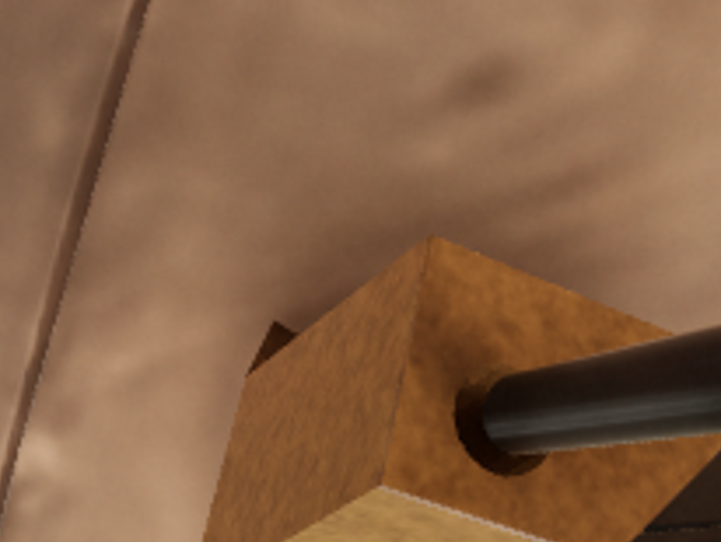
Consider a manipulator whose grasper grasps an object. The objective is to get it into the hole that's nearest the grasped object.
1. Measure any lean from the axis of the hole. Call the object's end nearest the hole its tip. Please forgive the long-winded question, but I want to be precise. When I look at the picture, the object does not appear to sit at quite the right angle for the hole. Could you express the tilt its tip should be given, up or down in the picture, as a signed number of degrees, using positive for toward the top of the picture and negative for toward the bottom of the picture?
-11°
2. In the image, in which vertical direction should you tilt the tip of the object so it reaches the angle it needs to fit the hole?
Down
